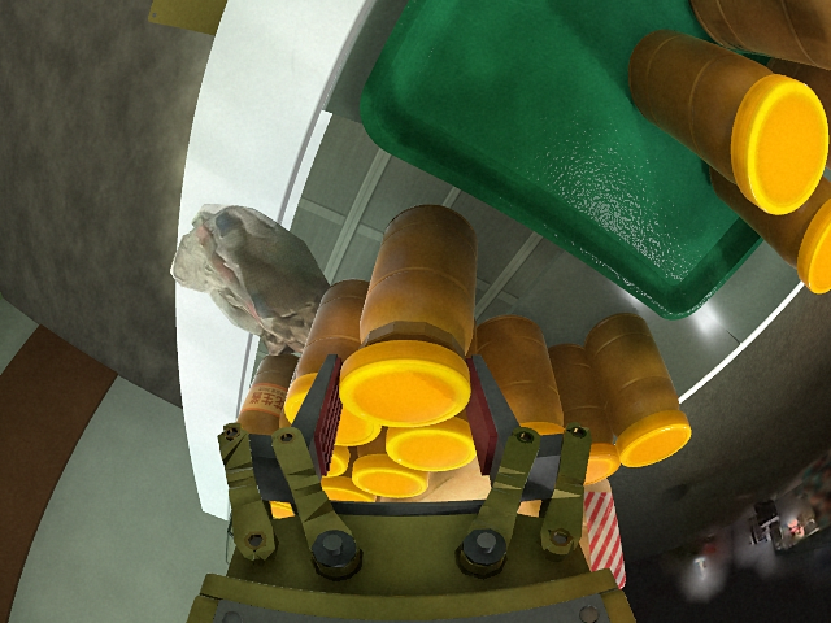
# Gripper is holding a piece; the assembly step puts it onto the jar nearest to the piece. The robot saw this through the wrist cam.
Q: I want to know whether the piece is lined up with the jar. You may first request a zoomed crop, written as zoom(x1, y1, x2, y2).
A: zoom(300, 250, 520, 470)
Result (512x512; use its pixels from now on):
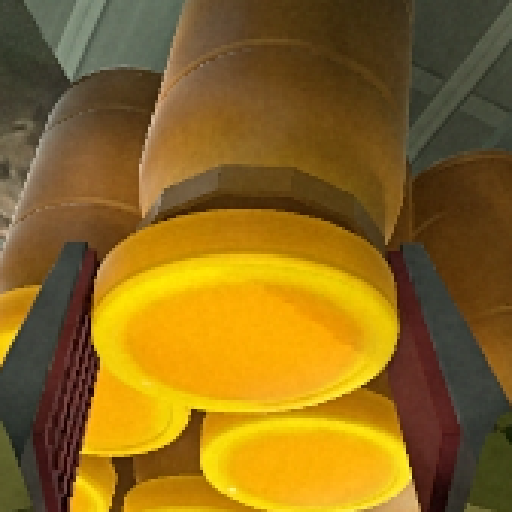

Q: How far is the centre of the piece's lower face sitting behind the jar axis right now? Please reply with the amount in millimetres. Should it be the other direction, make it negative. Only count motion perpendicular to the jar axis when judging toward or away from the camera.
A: -2

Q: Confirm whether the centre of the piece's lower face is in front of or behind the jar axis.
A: in front

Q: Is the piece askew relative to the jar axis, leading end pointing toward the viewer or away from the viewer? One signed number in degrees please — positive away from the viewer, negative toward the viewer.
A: -6

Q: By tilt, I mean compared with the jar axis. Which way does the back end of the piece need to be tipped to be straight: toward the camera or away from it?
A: The back end needs to be tipped toward the camera.

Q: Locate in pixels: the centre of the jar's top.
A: [258, 281]

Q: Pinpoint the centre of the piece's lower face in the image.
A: [244, 302]

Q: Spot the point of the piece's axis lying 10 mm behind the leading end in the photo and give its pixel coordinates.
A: [244, 347]

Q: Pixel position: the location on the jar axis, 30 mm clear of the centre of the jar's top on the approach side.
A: [246, 405]

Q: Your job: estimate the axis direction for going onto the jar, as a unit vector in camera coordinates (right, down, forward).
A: [0.06, -0.64, 0.77]

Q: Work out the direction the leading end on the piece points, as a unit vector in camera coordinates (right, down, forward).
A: [-0.02, -0.73, 0.69]

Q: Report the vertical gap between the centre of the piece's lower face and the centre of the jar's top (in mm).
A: 8

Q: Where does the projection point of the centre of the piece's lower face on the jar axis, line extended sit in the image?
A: [255, 310]

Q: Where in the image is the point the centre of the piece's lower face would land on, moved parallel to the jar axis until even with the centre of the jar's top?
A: [247, 273]
